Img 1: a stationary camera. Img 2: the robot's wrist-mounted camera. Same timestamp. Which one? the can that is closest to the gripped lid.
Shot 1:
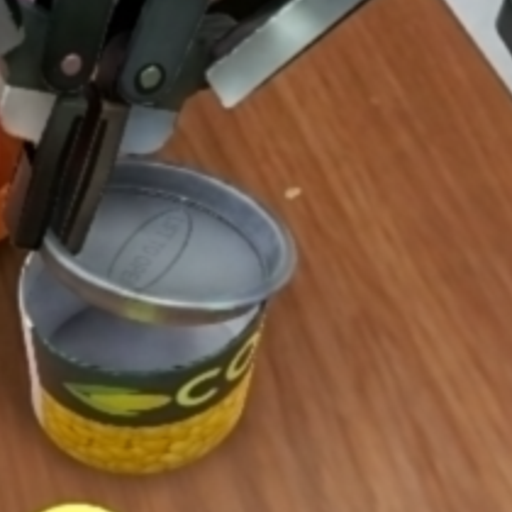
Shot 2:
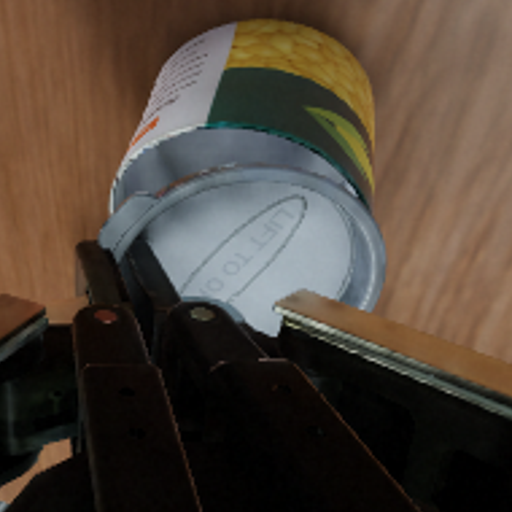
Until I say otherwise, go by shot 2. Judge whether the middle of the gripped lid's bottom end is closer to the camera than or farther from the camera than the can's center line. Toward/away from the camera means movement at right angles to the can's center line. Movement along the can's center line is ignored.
farther
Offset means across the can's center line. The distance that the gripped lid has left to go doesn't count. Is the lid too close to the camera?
No.
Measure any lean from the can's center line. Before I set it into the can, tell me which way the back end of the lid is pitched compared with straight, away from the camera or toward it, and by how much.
Toward the camera by 13°
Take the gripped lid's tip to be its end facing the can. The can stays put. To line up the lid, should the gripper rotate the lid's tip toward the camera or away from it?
Rotate the tip 13° toward the camera.
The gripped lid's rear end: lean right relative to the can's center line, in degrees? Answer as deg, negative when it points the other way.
19
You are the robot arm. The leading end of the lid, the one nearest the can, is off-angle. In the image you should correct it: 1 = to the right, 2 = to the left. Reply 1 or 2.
1
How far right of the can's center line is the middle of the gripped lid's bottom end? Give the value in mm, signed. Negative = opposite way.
1.6
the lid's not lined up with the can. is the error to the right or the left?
to the right
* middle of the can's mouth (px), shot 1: (140, 278)
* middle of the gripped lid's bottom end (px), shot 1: (149, 255)
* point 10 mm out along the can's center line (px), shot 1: (141, 253)
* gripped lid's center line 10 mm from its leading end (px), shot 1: (162, 222)
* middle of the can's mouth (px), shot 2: (231, 227)
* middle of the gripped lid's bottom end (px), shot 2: (229, 267)
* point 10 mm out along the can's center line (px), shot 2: (225, 253)
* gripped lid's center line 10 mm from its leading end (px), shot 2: (239, 291)
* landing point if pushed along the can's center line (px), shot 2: (236, 236)
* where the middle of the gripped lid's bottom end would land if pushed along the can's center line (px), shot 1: (148, 285)
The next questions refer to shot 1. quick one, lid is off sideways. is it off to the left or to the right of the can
to the right
